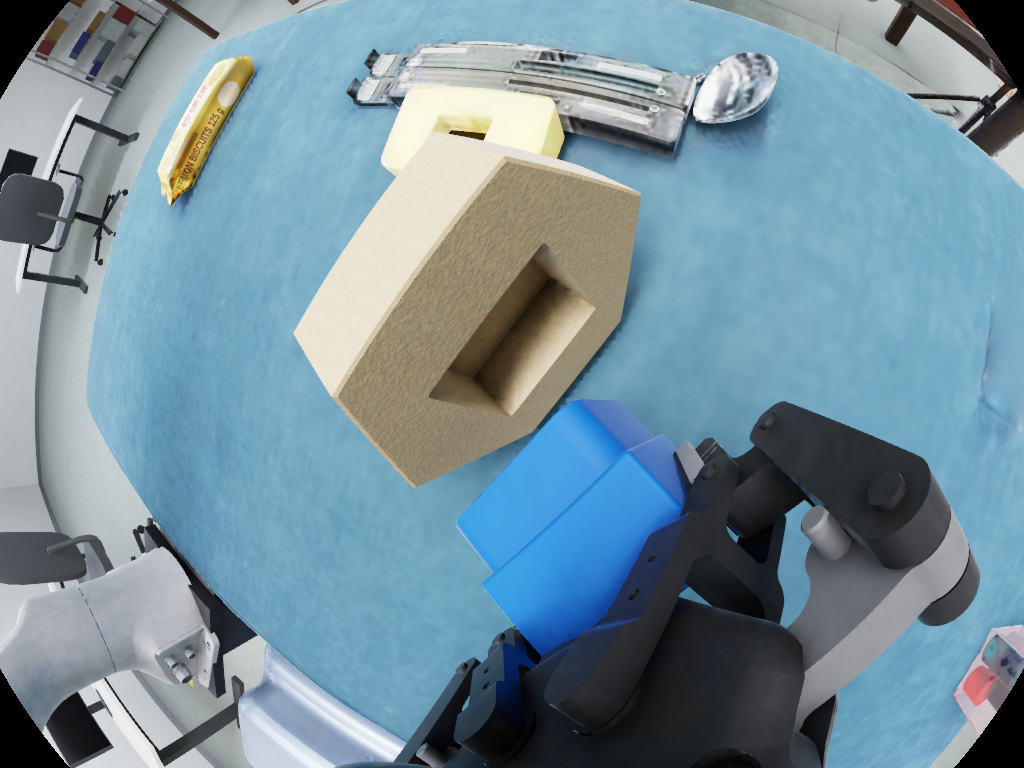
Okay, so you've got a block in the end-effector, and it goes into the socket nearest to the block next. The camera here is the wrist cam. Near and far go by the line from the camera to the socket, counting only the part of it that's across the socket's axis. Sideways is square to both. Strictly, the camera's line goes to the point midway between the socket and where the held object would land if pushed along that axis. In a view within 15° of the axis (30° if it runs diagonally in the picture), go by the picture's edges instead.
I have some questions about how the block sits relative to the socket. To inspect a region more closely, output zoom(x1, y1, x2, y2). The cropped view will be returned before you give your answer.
zoom(290, 130, 810, 650)
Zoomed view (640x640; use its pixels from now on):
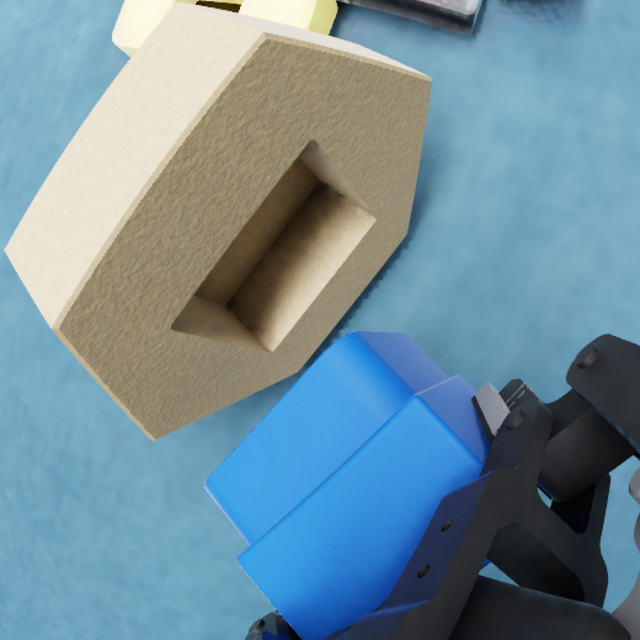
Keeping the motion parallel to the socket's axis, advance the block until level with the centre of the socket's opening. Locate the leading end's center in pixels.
x=228, y=323
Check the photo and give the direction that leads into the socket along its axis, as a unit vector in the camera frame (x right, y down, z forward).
[-0.66, -0.60, 0.45]
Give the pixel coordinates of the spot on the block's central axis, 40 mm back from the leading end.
x=408, y=511
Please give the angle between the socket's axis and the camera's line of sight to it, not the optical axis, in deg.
61 degrees
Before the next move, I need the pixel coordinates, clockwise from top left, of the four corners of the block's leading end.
x=342, y=329, x=410, y=332, x=296, y=451, x=192, y=492
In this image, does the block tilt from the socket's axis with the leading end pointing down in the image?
no
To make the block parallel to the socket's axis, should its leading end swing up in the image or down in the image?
down
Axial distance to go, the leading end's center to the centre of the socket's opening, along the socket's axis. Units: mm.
38.8 mm
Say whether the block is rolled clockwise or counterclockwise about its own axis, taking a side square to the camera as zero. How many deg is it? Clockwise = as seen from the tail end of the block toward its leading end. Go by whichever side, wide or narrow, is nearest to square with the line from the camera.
counterclockwise, 23 degrees
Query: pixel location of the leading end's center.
x=313, y=406
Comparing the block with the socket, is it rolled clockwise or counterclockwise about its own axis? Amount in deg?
counterclockwise, 7 degrees
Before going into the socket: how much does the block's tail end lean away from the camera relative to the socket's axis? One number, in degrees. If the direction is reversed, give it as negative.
+3
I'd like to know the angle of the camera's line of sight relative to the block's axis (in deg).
78 degrees
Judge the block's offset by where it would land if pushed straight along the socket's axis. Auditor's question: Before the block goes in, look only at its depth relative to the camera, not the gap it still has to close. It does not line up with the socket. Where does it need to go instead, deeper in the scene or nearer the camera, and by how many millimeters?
Deeper in the scene, 3.5 mm
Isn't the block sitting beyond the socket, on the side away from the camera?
No
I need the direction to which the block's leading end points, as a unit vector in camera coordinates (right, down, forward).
[-0.62, -0.68, 0.39]
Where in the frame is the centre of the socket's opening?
x=288, y=264
